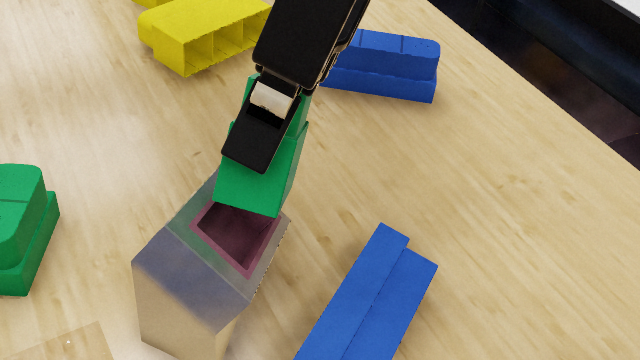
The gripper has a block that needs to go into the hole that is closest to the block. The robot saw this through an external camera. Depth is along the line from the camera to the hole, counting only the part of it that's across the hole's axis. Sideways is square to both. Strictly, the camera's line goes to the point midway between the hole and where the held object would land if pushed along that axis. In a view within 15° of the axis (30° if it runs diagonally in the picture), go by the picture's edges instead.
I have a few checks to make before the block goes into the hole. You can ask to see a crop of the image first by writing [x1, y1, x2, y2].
[130, 90, 330, 290]
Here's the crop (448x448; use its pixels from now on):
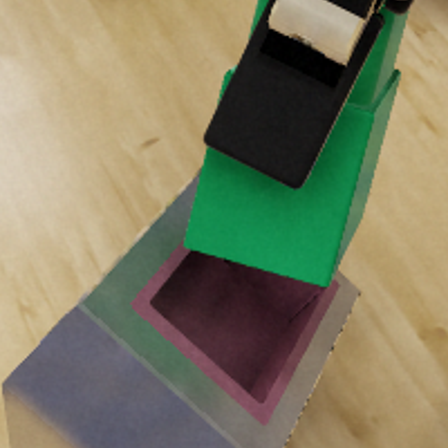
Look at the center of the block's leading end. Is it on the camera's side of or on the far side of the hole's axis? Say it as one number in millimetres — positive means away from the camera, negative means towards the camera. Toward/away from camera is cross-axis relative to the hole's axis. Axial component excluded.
2.1
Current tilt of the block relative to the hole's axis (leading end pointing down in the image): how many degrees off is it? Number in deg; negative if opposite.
29
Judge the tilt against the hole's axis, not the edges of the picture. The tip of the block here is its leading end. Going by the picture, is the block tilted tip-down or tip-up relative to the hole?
tip-down
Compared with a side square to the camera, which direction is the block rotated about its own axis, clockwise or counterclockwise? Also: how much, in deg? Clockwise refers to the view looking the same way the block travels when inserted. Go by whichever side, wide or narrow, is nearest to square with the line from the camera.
6° clockwise
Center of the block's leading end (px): (280, 230)
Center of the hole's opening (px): (246, 293)
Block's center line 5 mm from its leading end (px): (285, 210)
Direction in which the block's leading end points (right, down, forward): [-0.26, 0.94, 0.23]
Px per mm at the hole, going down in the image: 4.4
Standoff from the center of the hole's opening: 16.2 mm
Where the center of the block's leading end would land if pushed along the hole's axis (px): (234, 276)
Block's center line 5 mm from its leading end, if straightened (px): (294, 216)
